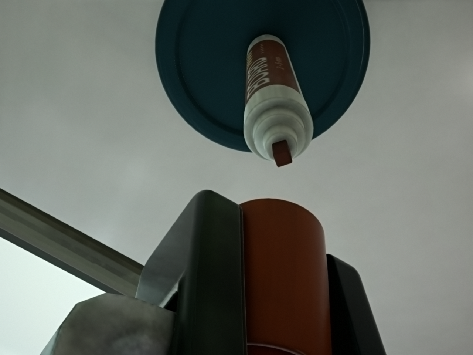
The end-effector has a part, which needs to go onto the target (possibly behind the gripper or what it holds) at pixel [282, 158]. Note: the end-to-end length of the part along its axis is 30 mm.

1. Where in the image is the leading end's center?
(271, 235)

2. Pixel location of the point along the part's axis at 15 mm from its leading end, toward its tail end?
(264, 310)

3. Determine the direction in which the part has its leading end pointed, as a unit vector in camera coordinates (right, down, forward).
[0.12, -0.65, 0.75]

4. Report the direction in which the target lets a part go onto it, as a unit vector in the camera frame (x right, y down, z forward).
[0.02, -0.45, 0.89]

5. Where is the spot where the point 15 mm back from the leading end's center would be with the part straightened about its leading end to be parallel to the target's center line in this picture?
(275, 292)

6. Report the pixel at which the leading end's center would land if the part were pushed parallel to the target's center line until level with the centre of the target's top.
(266, 168)

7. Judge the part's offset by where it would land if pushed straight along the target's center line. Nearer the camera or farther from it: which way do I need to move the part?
Nearer the camera.

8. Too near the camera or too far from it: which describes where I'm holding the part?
Too far from it.

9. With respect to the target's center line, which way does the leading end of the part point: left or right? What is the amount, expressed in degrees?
8 degrees right

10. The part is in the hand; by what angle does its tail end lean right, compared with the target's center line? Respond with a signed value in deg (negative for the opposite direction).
-8

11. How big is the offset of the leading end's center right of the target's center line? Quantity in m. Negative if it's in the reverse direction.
-0.0038

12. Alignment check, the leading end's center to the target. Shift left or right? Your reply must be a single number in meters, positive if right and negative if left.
+0.0038

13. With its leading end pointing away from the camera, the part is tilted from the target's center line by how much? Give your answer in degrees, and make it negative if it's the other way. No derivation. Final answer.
-14

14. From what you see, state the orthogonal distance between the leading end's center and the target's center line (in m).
0.0043
